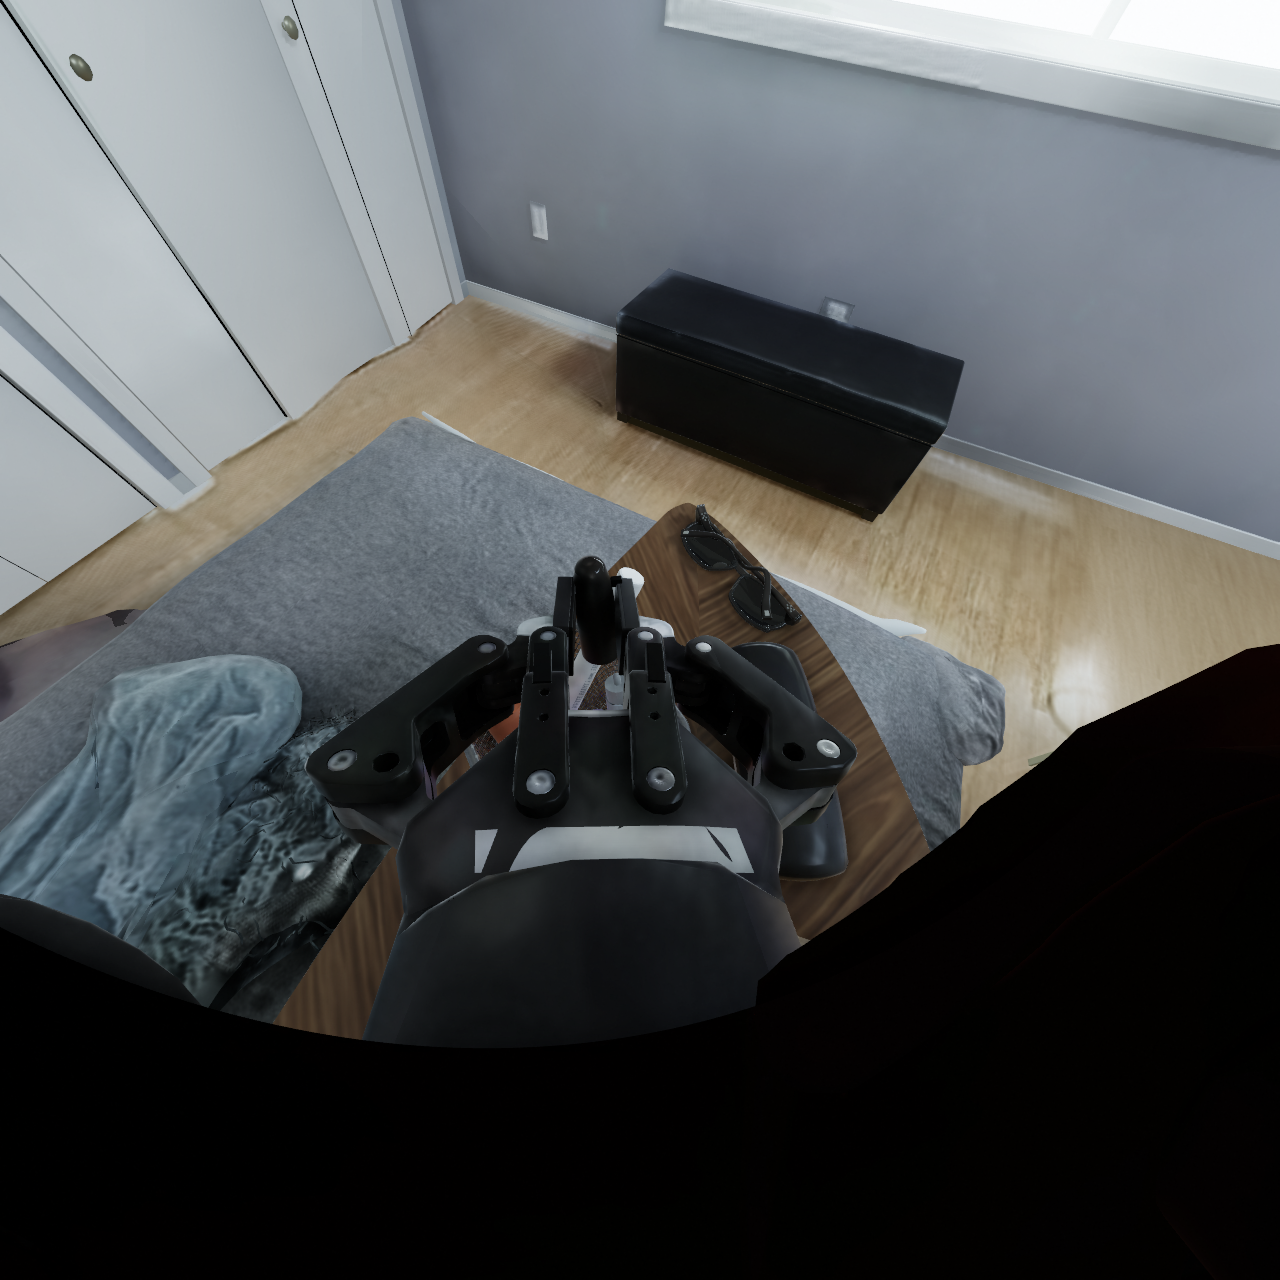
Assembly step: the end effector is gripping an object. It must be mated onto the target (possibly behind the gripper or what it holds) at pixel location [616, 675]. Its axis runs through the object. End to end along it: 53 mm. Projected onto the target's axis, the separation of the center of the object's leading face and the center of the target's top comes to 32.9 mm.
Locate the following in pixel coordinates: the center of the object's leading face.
(601, 649)
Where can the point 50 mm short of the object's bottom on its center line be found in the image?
(590, 566)
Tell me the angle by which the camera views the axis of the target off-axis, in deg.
25 deg
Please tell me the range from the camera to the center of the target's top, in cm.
23.9 cm
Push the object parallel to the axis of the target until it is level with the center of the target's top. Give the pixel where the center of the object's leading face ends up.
(605, 679)
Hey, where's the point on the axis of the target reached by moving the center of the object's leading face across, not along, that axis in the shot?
(614, 645)
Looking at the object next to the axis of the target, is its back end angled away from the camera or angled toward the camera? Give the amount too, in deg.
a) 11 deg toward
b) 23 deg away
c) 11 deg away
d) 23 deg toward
c
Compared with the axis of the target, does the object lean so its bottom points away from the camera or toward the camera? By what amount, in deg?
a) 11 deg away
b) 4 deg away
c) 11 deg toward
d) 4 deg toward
c
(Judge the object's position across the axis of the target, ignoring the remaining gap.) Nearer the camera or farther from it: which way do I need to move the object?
Farther from it.
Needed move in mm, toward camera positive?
-1.8 mm
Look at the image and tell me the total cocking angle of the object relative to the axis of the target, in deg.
11 deg
